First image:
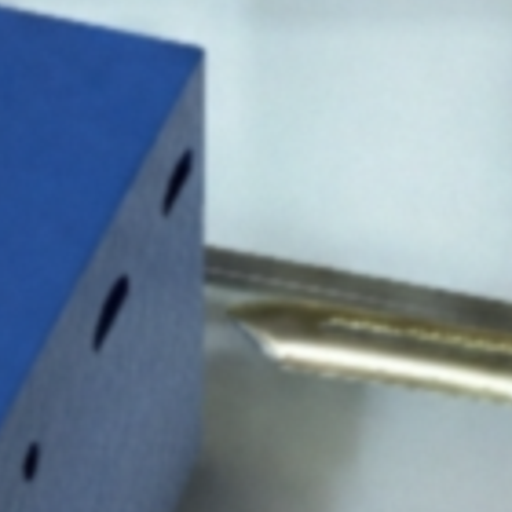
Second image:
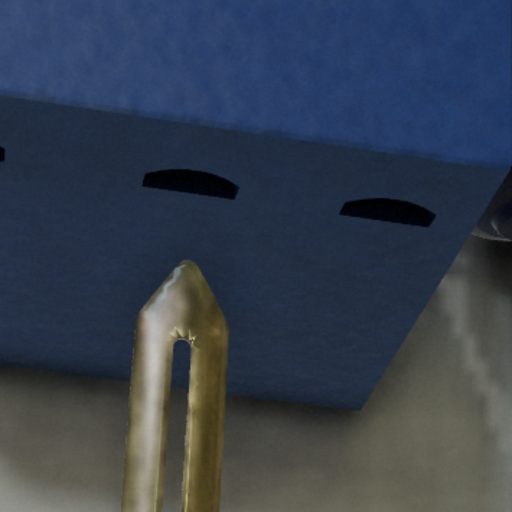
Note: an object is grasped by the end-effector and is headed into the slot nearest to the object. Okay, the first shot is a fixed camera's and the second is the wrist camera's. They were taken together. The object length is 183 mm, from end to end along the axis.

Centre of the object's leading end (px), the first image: (226, 310)
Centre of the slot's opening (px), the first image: (110, 308)
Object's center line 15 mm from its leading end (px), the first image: (377, 340)
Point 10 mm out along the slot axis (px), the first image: (209, 329)
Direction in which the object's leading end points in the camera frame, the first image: [-0.98, -0.20, 0.03]
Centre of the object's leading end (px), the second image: (188, 261)
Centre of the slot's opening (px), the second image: (191, 181)
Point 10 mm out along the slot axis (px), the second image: (185, 262)
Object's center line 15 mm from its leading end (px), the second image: (178, 390)
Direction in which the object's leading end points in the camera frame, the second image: [0.07, -0.95, 0.31]
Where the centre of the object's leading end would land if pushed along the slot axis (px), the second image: (195, 166)
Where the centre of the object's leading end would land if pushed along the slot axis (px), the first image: (109, 286)
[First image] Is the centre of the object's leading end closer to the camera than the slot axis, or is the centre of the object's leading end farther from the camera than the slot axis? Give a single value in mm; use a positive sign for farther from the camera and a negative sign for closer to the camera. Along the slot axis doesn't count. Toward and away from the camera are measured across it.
-1.9
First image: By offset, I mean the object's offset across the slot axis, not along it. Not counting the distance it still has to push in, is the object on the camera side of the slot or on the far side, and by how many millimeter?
On the camera side, 1.9 mm.
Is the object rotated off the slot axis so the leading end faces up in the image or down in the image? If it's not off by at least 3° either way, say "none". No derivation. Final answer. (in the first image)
none
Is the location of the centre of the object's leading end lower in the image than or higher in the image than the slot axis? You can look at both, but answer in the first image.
Higher
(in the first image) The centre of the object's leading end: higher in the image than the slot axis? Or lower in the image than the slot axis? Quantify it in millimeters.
2.1 mm higher
